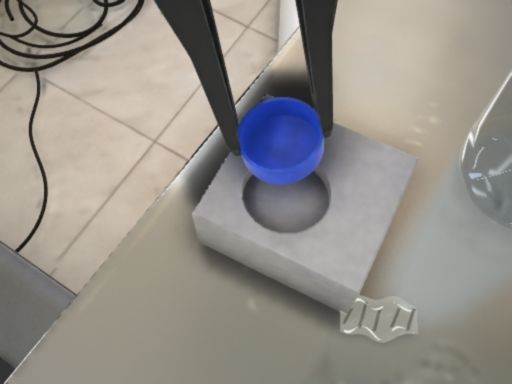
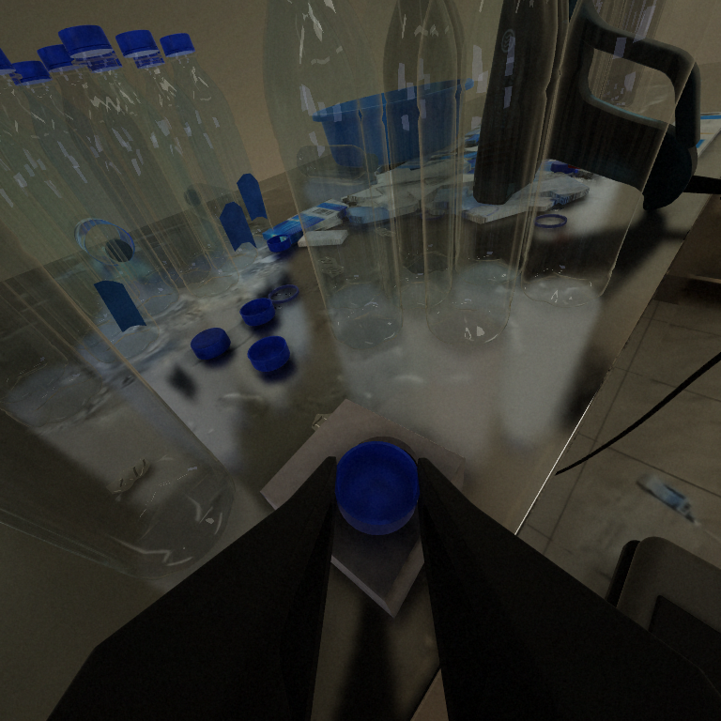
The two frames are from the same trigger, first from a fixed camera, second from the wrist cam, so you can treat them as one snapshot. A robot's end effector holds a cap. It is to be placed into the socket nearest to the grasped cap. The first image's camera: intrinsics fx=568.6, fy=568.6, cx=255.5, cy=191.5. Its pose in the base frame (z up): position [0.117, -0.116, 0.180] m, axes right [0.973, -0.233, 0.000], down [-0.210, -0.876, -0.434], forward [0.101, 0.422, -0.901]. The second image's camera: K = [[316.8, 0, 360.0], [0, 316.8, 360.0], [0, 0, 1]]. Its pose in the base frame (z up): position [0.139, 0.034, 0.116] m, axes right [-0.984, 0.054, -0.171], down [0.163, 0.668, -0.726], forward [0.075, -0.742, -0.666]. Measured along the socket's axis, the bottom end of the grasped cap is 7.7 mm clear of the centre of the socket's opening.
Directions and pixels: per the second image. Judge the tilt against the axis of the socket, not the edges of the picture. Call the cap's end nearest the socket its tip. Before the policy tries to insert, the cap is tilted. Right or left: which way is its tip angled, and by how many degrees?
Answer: Left, 8.4 degrees

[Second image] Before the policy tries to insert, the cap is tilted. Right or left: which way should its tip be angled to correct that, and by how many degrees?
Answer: Right, 8.4 degrees

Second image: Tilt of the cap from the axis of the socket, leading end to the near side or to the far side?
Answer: Far side

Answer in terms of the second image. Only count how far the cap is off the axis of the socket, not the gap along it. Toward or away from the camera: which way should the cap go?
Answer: Away from the camera

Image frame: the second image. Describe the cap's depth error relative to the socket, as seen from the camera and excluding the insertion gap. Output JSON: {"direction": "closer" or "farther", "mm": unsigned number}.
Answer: {"direction": "closer", "mm": 12.6}

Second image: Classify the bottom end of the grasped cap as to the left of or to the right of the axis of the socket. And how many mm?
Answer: 3.9 mm left
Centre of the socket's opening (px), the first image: (286, 191)
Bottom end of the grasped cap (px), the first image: (283, 149)
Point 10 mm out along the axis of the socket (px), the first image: (287, 178)
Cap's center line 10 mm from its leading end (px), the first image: (279, 135)
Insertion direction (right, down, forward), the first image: [0.00, 0.43, 0.90]
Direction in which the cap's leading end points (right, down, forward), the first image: [0.15, 0.41, 0.90]
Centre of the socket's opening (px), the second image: (380, 469)
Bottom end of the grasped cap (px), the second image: (376, 493)
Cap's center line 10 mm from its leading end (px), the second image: (376, 480)
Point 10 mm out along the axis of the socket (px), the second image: (377, 457)
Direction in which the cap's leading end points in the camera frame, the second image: [0.02, 0.73, 0.68]
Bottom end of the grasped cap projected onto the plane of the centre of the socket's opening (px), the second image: (379, 502)
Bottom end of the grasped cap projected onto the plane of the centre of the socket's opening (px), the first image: (282, 159)

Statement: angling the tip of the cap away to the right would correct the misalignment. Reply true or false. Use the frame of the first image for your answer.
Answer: false

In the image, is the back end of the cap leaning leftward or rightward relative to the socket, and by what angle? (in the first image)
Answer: Leftward, 8.5°
